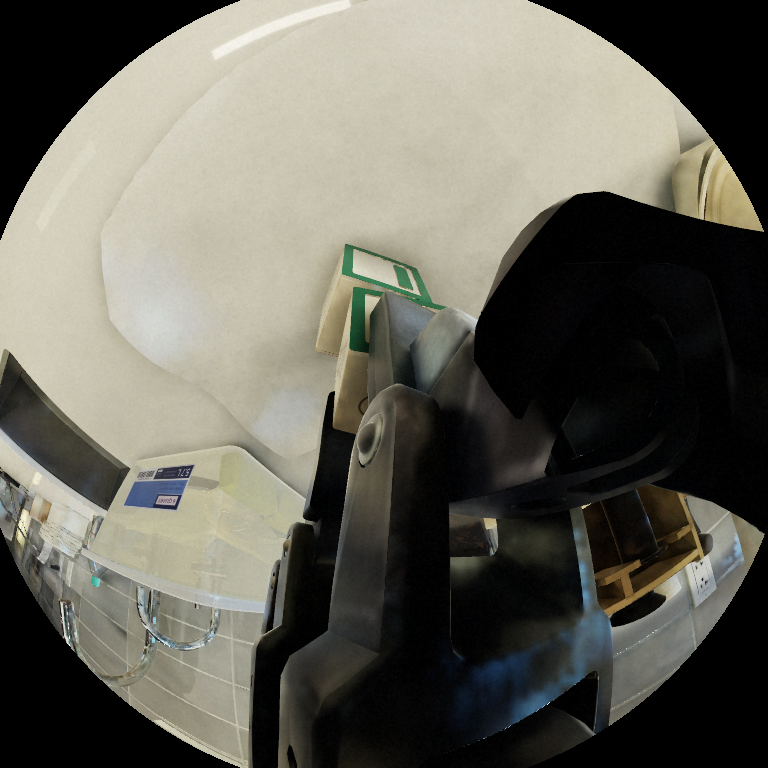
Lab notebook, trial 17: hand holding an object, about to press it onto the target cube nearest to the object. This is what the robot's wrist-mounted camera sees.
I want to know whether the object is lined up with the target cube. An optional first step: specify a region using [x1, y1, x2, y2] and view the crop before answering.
[280, 200, 540, 460]
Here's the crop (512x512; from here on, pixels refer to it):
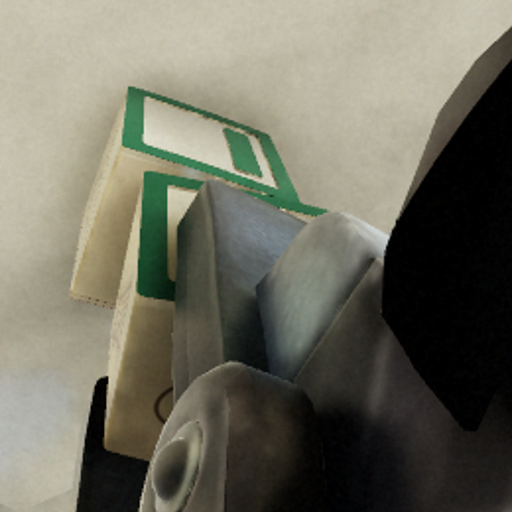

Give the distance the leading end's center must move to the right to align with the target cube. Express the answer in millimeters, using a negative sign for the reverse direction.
-5.5

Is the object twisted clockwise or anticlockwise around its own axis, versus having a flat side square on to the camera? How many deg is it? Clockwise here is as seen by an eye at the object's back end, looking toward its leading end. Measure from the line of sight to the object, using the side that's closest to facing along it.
22 deg clockwise

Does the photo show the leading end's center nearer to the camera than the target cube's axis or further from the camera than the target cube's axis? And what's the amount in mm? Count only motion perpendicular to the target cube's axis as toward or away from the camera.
2.4 mm further

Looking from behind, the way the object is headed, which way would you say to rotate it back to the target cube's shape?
Clockwise.

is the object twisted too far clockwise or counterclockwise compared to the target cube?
counterclockwise
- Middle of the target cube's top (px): (180, 252)
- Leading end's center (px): (217, 270)
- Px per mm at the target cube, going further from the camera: 5.1
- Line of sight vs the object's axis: 35 deg
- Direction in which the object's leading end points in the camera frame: [-0.06, -0.70, 0.72]
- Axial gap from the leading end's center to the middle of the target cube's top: 2.8 mm
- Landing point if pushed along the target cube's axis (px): (215, 260)
